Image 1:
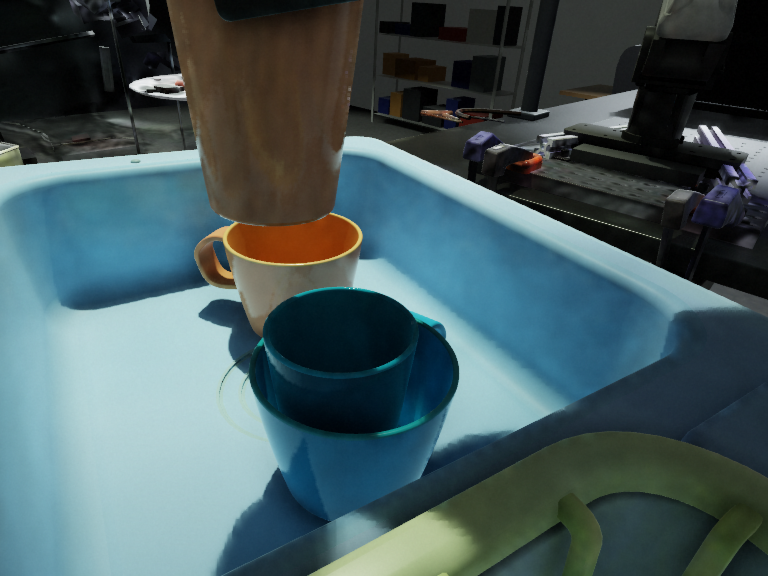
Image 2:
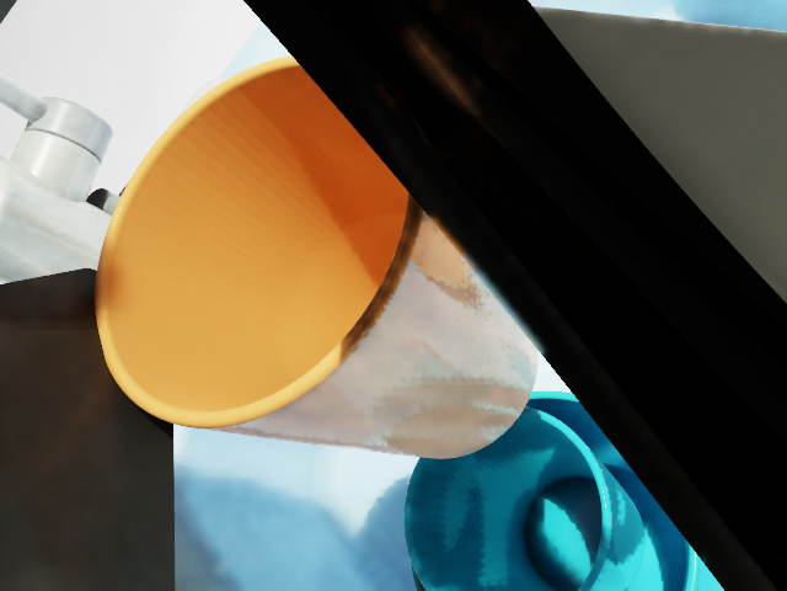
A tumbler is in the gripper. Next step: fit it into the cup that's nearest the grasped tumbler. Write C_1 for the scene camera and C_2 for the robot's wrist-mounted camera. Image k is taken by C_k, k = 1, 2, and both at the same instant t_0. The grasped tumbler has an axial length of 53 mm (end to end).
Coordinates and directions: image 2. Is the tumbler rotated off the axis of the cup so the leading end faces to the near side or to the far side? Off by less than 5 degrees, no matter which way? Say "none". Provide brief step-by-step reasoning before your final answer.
Leading end at (449, 364)
50 mm back along its center line: (254, 234)
If it were straight, that would be at (240, 233)
The difference has a component of 13.4 px to the near side
At about 6.4 px/mm, that's 13.4 / 6.4 = 2.1 mm
Its back end leans asin(2.1 / 50) = 2° that way, so its leading end points to the far side
Answer: none

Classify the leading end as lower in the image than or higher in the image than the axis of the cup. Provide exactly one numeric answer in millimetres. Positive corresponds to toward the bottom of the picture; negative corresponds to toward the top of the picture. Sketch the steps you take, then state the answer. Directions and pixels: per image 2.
Leading end at (449, 364), cup at (498, 512)
Gap along the axis ≈ 28.9 mm
Pushed straight in, it lands at (514, 405)
Its miss has a component of 103.8 px toward the top of the picture
Scale that way ≈ 5.34 px/mm
Offset = 103.8 / 5.34 = 19.4 mm
Answer: -19.4

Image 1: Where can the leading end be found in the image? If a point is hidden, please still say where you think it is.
(273, 206)

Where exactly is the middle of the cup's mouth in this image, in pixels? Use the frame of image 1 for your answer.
(341, 325)

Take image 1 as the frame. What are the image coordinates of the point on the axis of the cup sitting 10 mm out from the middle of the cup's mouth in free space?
(342, 292)

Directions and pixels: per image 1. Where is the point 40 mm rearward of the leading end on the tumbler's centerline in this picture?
(268, 25)

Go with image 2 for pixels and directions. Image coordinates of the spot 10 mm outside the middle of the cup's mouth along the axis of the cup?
(476, 506)

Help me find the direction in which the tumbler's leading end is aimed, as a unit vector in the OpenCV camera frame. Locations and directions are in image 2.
[0.47, 0.35, 0.81]

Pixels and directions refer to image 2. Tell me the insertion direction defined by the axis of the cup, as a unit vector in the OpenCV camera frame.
[0.50, 0.35, 0.79]

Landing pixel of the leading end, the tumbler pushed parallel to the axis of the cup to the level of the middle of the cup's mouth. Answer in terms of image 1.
(279, 303)
